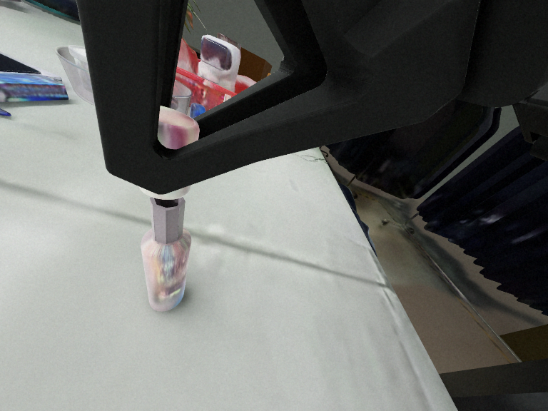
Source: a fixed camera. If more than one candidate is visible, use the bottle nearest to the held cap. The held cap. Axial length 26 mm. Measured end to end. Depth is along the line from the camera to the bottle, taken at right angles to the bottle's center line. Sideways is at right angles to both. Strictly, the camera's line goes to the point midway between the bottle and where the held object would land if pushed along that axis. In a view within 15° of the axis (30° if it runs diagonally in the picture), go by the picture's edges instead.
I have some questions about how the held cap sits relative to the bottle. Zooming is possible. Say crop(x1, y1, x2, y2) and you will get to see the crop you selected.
crop(90, 90, 250, 250)
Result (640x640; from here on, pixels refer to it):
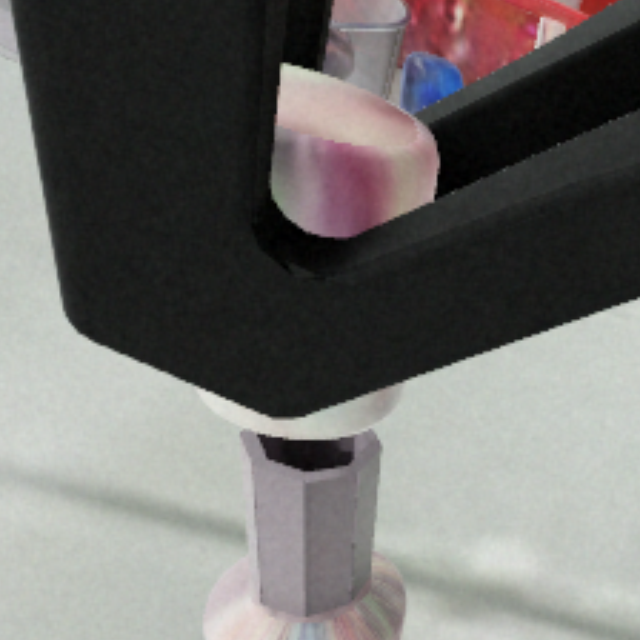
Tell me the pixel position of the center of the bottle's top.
[314, 440]
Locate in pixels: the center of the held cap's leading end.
[304, 385]
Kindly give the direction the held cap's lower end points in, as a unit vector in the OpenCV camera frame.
[-0.40, 0.73, 0.56]
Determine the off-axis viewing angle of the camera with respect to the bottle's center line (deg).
48°
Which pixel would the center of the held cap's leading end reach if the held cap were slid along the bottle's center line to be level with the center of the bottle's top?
[304, 459]
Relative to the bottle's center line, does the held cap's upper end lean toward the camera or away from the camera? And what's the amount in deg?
0°
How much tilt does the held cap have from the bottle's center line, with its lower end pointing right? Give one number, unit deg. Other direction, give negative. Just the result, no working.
-2
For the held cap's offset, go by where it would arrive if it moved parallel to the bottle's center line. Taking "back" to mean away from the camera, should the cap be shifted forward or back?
back
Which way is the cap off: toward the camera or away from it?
Toward the camera, 3.0 mm.
